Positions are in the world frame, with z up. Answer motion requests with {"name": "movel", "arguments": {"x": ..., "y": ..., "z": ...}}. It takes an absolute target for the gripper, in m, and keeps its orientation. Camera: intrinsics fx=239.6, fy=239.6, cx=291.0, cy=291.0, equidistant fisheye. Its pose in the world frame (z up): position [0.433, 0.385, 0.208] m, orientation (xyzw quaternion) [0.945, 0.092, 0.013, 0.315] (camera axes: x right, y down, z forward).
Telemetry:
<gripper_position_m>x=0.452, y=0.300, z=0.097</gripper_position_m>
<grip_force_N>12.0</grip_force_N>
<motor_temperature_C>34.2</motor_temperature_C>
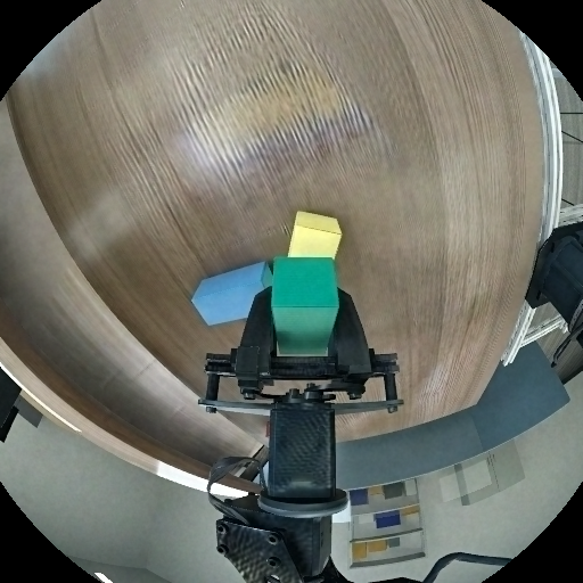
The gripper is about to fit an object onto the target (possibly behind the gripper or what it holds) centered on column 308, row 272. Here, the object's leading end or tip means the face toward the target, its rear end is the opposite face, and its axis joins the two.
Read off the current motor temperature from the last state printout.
34.2 C
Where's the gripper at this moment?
x=0.452, y=0.300, z=0.097
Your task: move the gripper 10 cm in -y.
{"name": "movel", "arguments": {"x": 0.452, "y": 0.200, "z": 0.097}}
